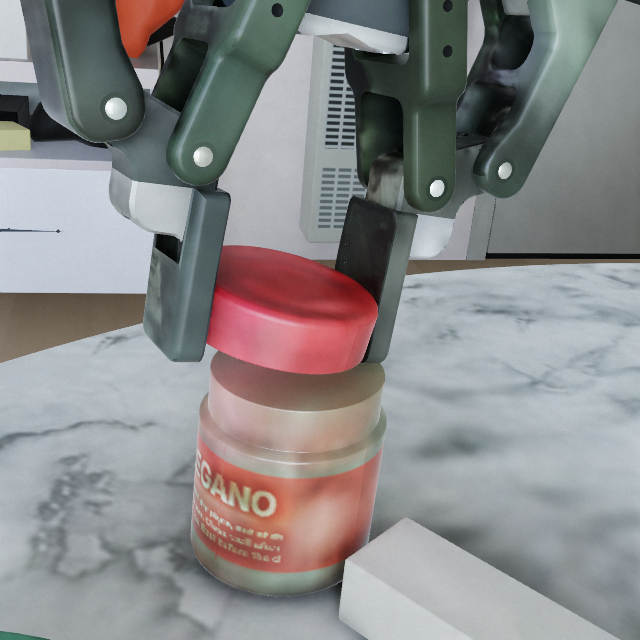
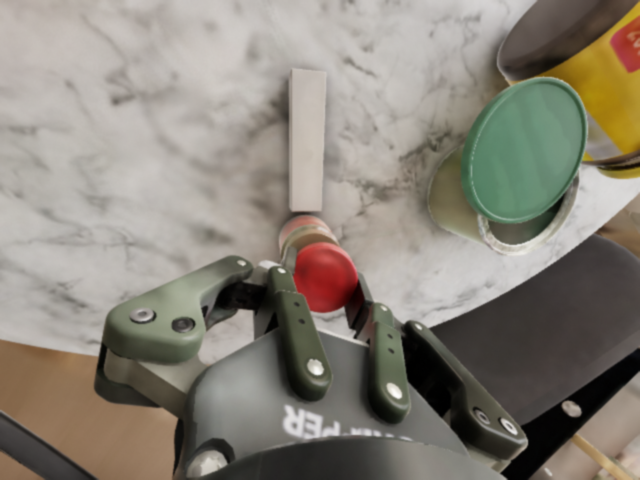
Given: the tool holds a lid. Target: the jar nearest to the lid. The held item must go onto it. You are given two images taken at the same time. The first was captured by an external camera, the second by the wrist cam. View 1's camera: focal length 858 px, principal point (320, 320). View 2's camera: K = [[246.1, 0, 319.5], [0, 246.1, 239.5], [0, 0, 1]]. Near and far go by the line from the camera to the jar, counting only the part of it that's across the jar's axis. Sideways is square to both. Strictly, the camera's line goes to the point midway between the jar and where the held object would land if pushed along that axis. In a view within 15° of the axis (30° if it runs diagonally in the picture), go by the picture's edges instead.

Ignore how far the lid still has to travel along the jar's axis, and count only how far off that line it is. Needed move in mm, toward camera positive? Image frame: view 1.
1 mm
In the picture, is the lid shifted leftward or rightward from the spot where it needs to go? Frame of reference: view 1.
It's shifted leftward.
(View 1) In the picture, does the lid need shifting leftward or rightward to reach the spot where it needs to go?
It needs shifting rightward.
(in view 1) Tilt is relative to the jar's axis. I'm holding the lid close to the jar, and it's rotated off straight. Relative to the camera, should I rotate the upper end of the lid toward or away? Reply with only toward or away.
toward
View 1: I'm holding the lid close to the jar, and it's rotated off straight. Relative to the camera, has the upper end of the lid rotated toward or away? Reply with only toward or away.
away
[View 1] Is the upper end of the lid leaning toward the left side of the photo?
No
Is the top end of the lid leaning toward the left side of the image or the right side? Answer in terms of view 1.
Right side
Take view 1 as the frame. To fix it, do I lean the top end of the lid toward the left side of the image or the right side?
Left side
